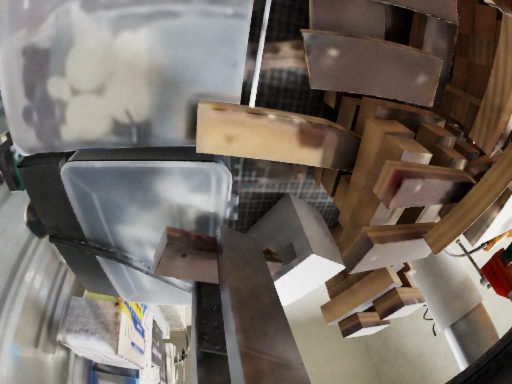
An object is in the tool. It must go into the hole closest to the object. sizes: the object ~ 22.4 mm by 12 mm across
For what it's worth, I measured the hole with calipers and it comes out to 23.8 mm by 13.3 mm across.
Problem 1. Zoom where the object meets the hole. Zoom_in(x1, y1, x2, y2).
zoom_in(110, 120, 330, 340)
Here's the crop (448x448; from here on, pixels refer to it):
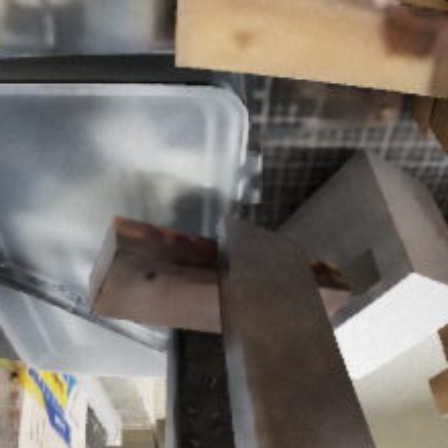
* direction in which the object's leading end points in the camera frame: [0.79, 0.29, 0.54]
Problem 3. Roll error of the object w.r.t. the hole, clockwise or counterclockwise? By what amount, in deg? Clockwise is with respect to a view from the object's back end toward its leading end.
counterclockwise, 11 degrees
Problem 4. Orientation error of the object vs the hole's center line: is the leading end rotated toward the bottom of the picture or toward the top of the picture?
up
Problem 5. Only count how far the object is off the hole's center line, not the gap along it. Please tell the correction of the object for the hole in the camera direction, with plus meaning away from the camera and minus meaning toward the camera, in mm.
+7 mm
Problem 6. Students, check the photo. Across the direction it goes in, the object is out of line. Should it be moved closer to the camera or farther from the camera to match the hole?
Farther
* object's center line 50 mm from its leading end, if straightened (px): (173,252)
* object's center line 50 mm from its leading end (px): (167,279)
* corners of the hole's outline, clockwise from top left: (323,285), (370,247), (381,279), (330,317)
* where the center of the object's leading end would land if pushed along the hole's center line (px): (355,312)
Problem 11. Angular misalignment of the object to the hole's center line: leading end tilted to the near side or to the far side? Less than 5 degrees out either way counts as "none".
none
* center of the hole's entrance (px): (350,283)
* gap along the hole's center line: 14 mm
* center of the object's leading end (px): (323,303)
